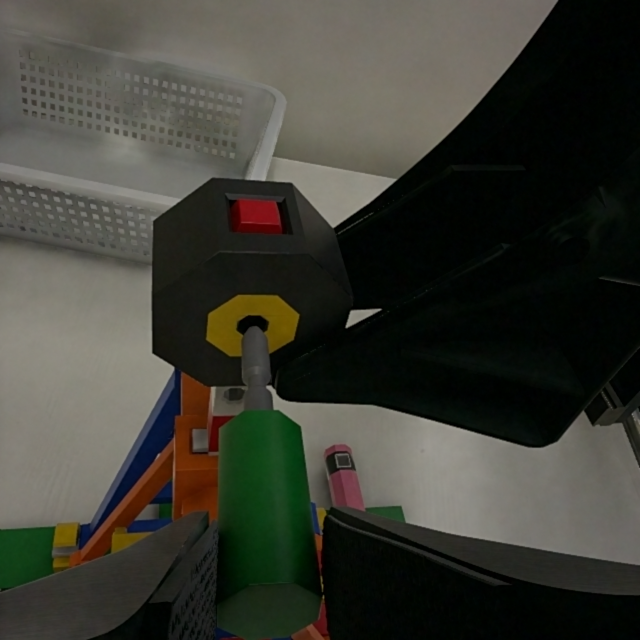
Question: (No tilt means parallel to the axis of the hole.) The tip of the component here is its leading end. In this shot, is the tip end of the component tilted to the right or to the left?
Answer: It's tilted to the right.
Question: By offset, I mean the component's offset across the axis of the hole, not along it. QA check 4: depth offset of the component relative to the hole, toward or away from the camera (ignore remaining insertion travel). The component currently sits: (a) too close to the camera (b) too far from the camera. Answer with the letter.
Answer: a
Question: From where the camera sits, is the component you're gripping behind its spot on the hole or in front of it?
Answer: In front
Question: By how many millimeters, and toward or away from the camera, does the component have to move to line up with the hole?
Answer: 6.6 mm away from the camera.
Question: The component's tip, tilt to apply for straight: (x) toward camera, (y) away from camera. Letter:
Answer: x
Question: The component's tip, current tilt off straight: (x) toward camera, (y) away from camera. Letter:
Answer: y
